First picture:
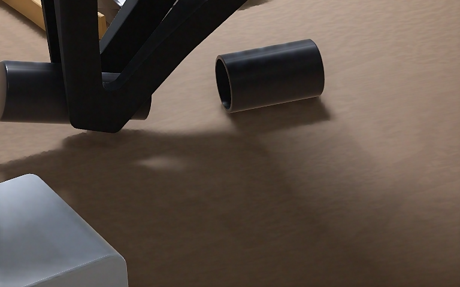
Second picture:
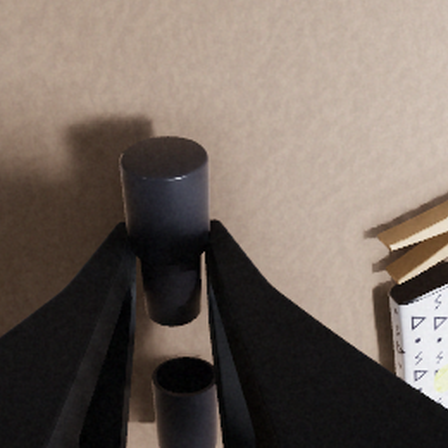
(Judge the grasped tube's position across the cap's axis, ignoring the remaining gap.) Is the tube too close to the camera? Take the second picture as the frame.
Yes.

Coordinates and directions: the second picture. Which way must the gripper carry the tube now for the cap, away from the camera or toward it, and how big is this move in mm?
Away from the camera, 2 mm.

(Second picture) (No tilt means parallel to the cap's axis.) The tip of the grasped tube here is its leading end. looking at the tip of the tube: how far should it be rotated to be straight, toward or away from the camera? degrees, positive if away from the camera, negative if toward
-14°

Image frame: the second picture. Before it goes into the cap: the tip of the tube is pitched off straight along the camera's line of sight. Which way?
Away from the lens

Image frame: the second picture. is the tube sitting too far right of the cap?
no

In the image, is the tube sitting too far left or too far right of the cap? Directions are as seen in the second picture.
Left
